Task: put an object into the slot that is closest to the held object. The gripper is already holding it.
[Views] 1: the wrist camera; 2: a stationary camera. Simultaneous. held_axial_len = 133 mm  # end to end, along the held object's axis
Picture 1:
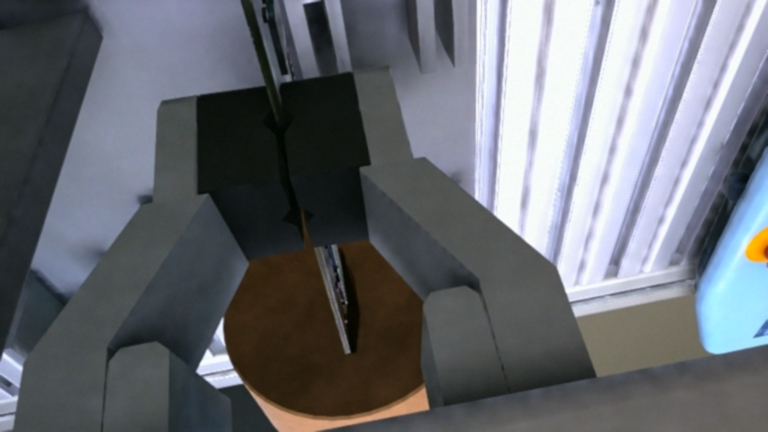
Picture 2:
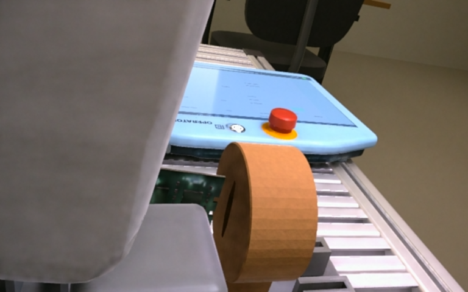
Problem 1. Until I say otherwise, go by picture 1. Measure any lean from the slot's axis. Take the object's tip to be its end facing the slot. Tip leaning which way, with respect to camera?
Away from the camera.
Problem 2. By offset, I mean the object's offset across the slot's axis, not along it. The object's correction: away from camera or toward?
Away from the camera.
